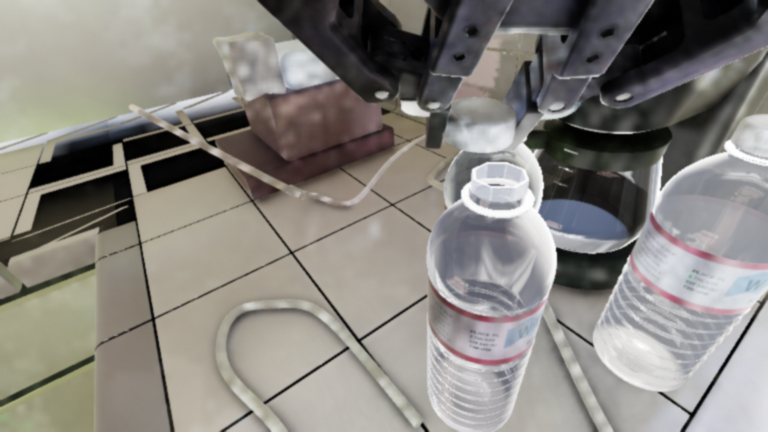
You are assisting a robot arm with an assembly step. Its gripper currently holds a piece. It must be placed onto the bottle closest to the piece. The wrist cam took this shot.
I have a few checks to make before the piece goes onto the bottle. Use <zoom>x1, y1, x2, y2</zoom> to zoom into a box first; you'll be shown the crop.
<zoom>380, 60, 560, 240</zoom>
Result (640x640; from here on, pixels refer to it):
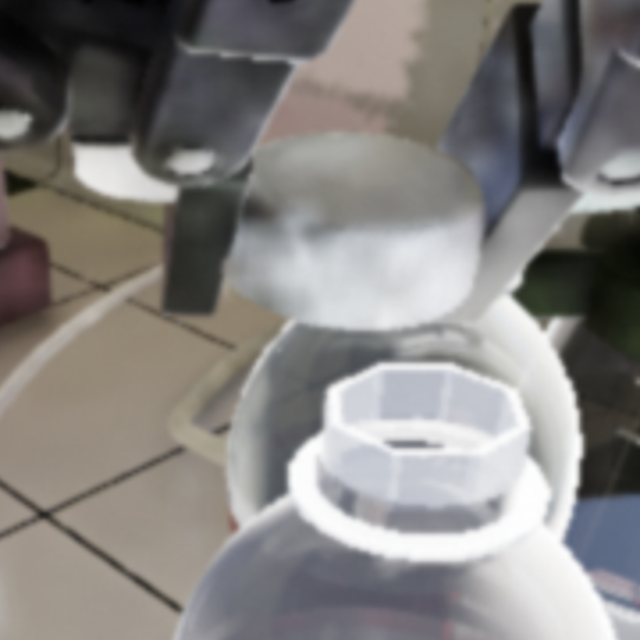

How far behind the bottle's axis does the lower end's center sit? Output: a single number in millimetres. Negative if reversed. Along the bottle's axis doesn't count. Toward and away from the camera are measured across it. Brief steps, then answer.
Lower end at (342, 267), bottle at (425, 406)
Gap along the axis ≈ 15.2 mm
Pushed straight on, it lands at (332, 378)
Its miss has a component of 20.9 px away from the viewer
Scale that way ≈ 3.85 px/mm
Offset = 20.9 / 3.85 = 5.4 mm
Answer: 5.4

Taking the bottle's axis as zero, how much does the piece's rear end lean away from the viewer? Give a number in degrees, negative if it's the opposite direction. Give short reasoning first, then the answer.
Lower end at (342, 267)
10 mm back along its center line: (357, 189)
If it were straight, that would be at (349, 186)
The difference has a component of 2.2 px toward the viewer
At about 3.08 px/mm, that's 2.2 / 3.08 = 0.7 mm
Its rear end leans asin(0.7 / 10) = 4° that way, so its lower end points away from the viewer
Answer: -4

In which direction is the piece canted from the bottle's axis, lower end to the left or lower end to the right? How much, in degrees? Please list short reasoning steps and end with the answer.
Lower end at (342, 267)
10 mm back along its center line: (357, 189)
If it were straight, that would be at (349, 186)
The difference has a component of 8.5 px to the right
At about 8.9 px/mm, that's 8.5 / 8.9 = 1.0 mm
Its rear end leans asin(1.0 / 10) = 6° that way, so its lower end points to the left
Answer: 6 deg left
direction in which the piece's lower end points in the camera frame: [0.01, 0.75, 0.67]
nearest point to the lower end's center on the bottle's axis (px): (441, 290)
